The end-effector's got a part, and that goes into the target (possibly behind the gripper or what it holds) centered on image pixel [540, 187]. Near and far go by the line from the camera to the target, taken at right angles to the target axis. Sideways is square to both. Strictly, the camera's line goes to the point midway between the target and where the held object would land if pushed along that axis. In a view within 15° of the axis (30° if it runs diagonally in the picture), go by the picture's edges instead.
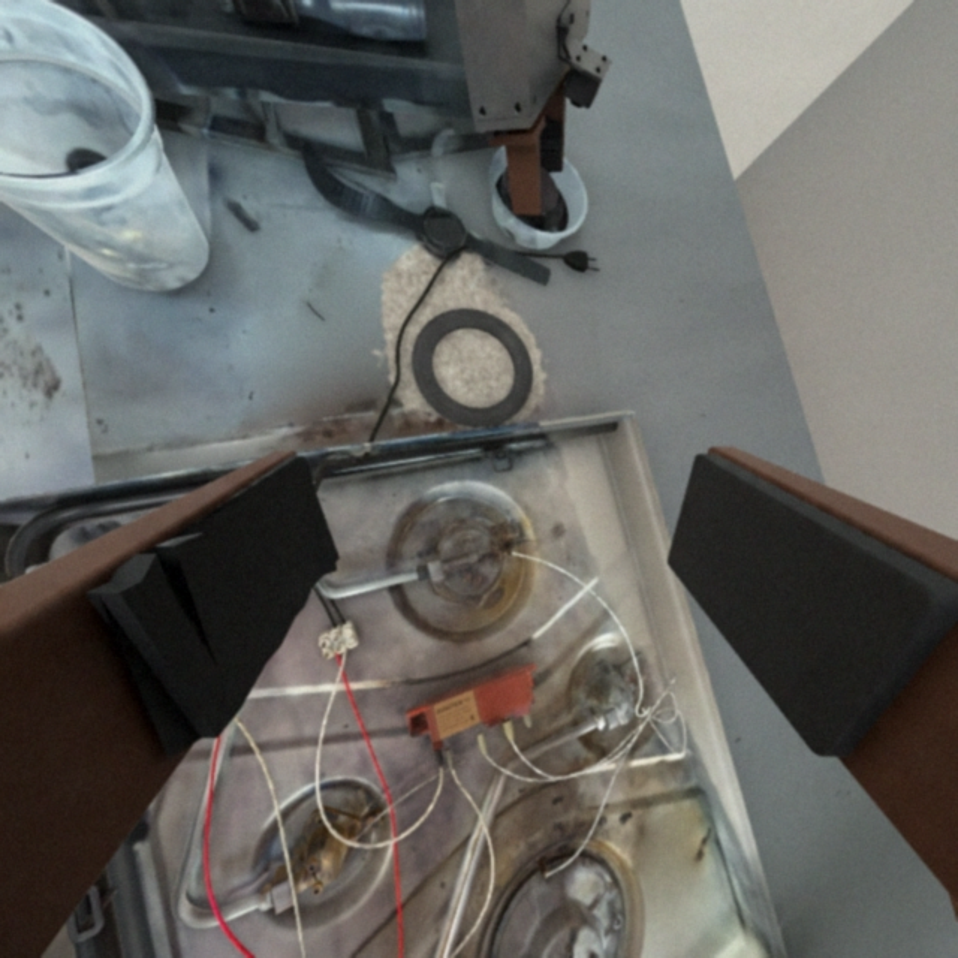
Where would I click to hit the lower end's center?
(530, 189)

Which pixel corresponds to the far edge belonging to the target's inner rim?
(555, 153)

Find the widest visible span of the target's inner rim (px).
103 px

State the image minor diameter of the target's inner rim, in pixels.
74 px

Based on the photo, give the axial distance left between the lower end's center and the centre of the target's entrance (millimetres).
13 mm

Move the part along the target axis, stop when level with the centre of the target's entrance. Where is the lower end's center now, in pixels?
(525, 201)

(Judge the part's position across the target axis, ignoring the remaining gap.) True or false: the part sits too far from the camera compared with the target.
False

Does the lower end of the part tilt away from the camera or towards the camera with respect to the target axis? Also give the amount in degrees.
towards, 3.8 deg
